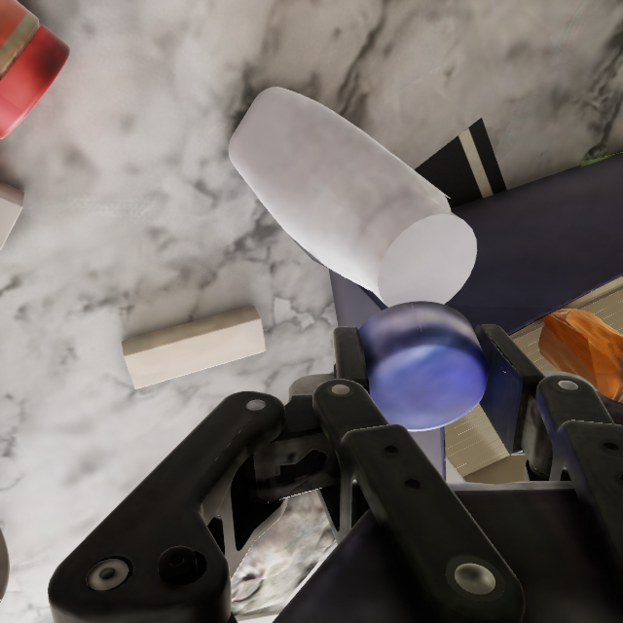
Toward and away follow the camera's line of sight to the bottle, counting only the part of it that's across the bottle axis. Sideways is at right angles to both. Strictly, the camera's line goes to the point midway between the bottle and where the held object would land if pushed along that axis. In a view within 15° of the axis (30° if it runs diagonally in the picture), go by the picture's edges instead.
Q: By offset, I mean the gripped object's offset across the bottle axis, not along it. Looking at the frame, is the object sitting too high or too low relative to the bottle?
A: Too low

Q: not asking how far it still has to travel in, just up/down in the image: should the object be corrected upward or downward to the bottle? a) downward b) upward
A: b

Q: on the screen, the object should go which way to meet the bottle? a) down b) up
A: b

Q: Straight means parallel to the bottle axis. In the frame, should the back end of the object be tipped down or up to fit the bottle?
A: up

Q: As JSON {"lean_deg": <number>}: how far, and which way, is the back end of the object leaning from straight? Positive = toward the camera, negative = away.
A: {"lean_deg": 10}

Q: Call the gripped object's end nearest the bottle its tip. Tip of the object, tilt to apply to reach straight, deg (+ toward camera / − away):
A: 10°
